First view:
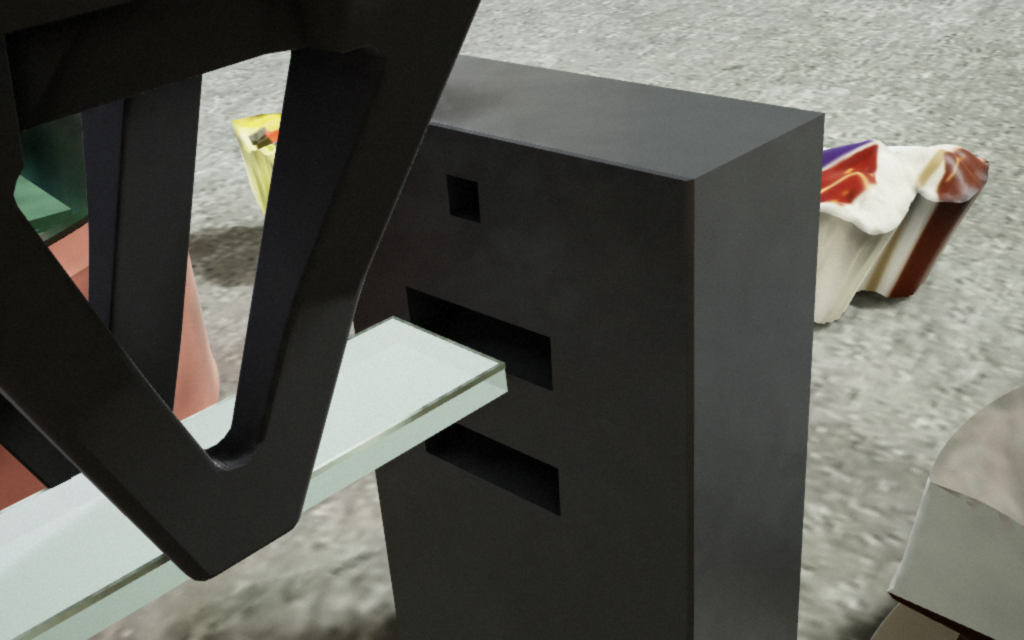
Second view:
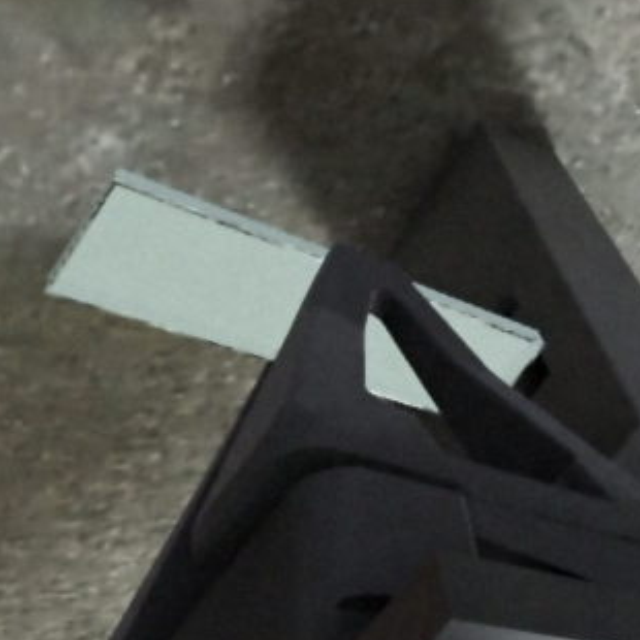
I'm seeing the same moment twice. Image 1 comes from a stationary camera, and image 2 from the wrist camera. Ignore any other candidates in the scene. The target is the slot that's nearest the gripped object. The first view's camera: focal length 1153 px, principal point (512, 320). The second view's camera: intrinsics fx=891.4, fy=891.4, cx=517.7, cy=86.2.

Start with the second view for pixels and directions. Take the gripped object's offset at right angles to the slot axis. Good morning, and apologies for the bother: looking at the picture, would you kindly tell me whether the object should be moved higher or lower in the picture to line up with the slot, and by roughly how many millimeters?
Lower, by 6 mm

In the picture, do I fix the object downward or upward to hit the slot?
Fix it downward in the picture.

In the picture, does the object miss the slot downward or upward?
It misses upward in the picture.

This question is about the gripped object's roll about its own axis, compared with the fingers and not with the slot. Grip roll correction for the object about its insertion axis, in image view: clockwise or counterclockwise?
clockwise

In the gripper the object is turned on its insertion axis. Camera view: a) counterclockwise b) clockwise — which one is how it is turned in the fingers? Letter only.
a

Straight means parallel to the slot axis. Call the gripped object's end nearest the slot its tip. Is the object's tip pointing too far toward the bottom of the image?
Yes
